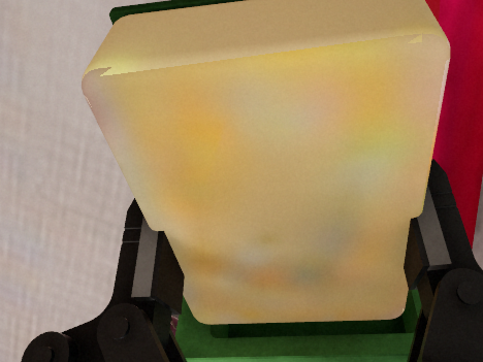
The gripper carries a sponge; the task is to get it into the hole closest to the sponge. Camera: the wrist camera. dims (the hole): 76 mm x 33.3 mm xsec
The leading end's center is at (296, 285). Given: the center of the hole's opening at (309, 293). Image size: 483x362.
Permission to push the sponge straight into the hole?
Not yet. Move the sponge 4.6 mm to the right. Then slide it straight in.

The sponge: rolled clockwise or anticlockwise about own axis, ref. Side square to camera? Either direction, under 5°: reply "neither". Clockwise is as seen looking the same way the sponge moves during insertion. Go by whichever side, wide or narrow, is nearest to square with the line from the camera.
clockwise
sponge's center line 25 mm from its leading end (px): (290, 246)
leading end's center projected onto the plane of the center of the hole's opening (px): (297, 294)
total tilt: 1°
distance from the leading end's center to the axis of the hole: 4.6 mm
